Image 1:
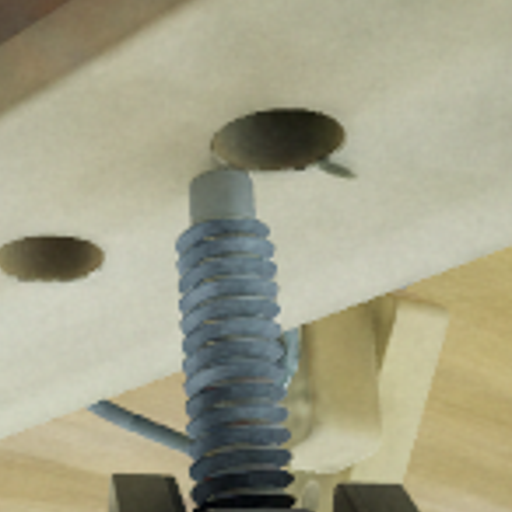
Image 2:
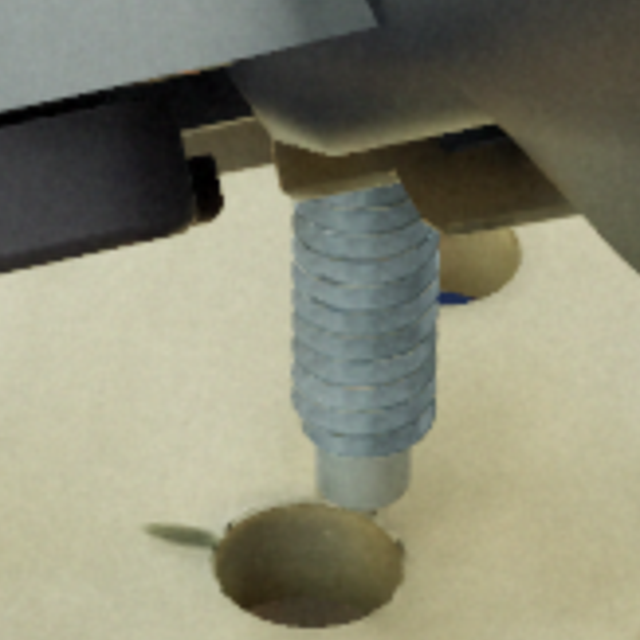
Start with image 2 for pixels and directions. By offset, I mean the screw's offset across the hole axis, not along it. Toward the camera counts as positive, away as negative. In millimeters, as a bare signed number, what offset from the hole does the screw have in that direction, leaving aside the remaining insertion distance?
-6.1
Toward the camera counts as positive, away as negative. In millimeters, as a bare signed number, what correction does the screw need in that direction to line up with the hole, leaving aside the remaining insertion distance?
6.1
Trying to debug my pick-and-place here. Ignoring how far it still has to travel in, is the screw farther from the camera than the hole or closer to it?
Farther
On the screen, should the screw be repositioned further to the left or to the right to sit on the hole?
It should be repositioned further to the left.
